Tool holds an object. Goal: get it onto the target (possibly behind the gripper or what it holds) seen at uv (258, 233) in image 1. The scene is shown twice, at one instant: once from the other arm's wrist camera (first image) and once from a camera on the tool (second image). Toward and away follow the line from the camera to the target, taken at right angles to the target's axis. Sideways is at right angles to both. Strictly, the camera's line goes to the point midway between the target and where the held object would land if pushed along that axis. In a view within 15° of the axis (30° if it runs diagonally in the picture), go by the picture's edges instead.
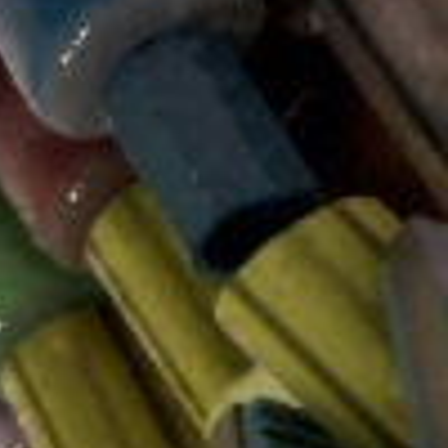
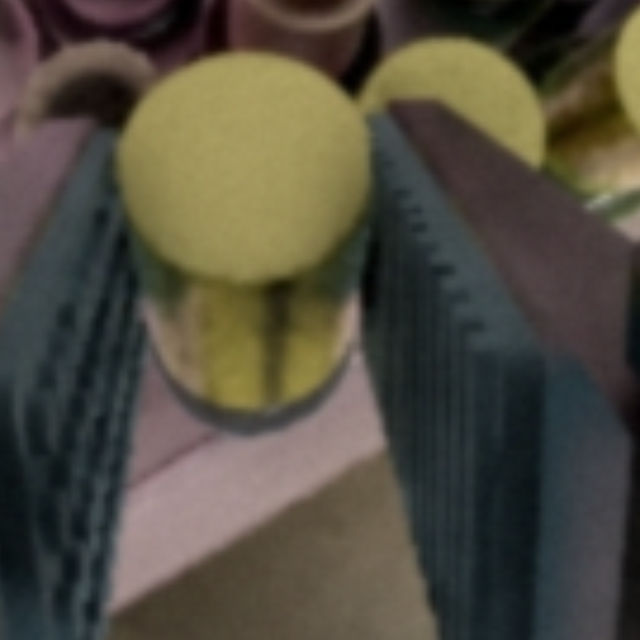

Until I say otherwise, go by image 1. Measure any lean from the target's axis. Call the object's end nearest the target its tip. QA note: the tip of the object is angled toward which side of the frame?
Left

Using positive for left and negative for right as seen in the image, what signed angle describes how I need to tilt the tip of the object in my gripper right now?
-11°

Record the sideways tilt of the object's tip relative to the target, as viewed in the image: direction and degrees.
Left, 11°

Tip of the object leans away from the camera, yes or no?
No

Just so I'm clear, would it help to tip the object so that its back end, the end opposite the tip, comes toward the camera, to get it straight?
Yes

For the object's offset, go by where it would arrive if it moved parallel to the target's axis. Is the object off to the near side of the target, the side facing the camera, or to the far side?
far

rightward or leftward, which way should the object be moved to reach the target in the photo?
leftward
